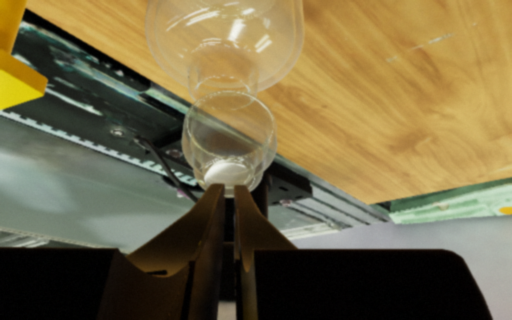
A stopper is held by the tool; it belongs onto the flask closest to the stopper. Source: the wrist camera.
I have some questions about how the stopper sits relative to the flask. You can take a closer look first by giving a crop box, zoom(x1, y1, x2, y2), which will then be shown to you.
zoom(120, 50, 300, 230)
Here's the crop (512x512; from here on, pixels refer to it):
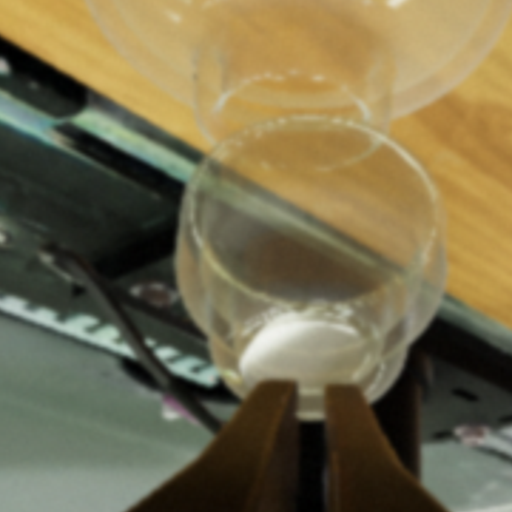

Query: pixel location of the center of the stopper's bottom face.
(314, 220)

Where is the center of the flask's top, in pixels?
(292, 127)

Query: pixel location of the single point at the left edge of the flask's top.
(196, 122)

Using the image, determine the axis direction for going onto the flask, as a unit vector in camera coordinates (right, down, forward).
[0.01, -0.91, 0.41]

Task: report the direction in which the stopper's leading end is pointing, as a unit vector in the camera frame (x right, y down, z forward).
[-0.02, -0.69, 0.72]

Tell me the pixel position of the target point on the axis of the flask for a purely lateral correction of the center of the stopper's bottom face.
(287, 224)

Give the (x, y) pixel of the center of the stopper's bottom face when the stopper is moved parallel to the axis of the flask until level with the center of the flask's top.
(317, 122)

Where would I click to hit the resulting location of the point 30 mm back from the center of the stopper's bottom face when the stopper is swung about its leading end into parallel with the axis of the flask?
(306, 411)

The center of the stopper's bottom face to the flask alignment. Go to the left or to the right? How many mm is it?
left, 3.9 mm

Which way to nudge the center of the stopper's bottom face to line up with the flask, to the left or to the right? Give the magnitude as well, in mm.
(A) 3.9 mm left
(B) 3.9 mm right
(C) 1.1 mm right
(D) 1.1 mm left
A

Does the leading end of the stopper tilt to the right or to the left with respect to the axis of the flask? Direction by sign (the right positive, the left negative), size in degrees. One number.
0.6

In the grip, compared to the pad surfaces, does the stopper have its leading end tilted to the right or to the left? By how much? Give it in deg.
left, 0.2 degrees

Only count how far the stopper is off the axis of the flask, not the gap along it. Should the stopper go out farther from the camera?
Yes

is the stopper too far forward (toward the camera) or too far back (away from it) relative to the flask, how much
too far forward, 1.8 mm

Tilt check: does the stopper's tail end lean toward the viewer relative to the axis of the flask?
yes
